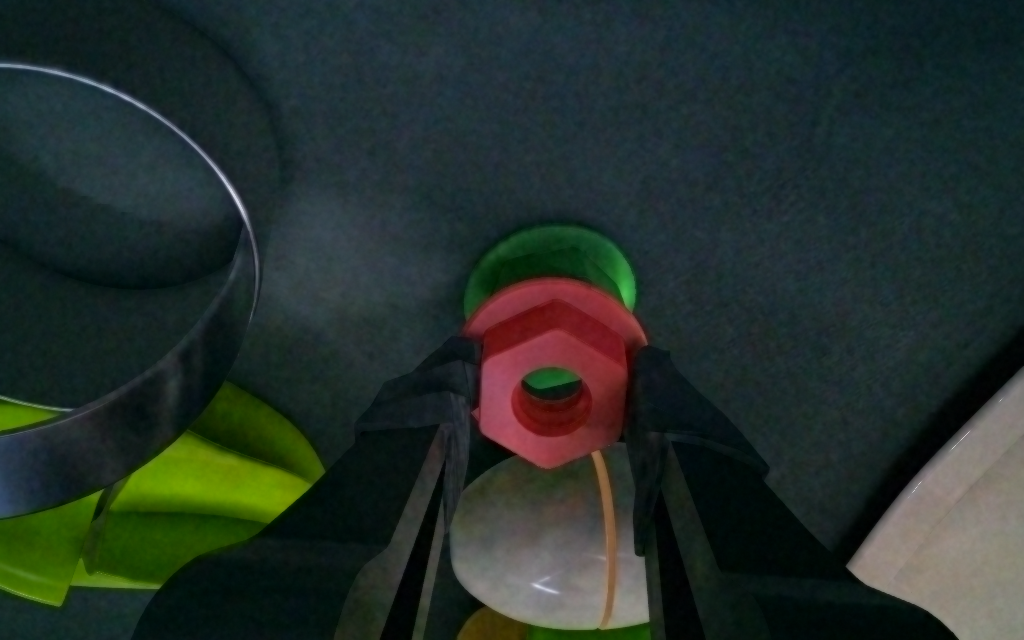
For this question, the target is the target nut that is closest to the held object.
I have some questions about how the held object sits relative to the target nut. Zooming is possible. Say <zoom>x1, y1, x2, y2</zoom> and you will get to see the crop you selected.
<zoom>410, 160, 730, 480</zoom>
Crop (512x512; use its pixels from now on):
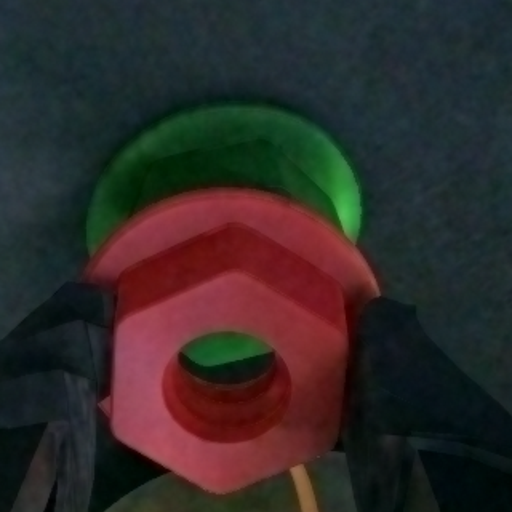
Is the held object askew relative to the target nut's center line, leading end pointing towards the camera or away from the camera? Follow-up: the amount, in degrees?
12° away
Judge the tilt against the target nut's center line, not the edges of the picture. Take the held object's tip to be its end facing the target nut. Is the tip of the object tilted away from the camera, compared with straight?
Yes
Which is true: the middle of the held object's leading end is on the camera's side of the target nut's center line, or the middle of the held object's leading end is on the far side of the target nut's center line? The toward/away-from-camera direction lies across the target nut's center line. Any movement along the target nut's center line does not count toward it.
Camera's side
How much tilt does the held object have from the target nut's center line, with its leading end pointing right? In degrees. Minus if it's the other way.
6
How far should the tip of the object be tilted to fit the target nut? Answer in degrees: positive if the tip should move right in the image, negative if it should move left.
-6°
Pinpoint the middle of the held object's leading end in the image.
(227, 327)
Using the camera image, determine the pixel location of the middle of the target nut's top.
(240, 281)
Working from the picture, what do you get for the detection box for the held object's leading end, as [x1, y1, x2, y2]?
[73, 183, 383, 458]
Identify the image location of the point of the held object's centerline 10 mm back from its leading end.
(227, 372)
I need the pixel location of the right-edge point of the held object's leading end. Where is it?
(381, 296)
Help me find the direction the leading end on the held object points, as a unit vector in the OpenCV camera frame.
[0.04, -0.43, 0.90]
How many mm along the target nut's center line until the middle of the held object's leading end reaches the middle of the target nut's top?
9.3 mm
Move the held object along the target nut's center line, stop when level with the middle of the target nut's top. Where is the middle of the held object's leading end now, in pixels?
(215, 277)
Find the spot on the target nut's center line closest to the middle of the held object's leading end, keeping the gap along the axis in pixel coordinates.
(254, 331)
